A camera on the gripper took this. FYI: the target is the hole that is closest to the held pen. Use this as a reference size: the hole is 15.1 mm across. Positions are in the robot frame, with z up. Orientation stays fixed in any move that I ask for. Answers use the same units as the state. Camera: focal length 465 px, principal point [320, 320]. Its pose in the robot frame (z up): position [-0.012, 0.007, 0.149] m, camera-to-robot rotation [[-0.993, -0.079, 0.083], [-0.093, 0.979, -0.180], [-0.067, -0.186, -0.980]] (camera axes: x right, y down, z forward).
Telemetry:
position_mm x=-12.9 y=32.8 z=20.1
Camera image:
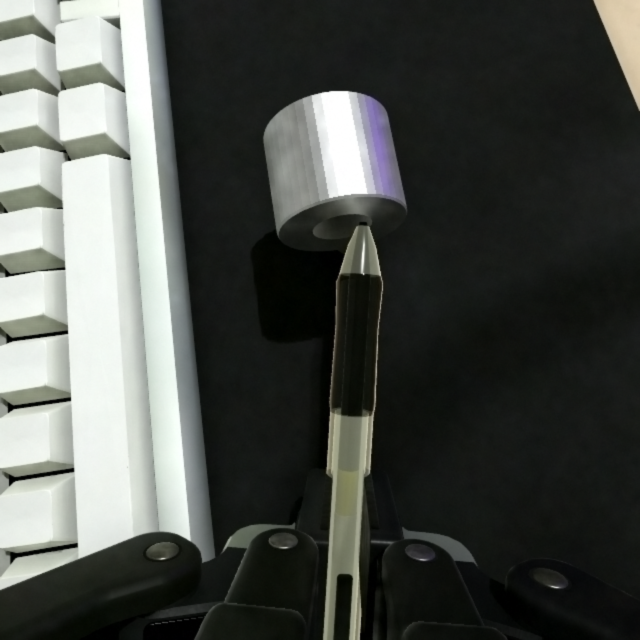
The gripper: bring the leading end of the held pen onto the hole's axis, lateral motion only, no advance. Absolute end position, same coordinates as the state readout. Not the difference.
x=-7.8 y=34.1 z=17.4
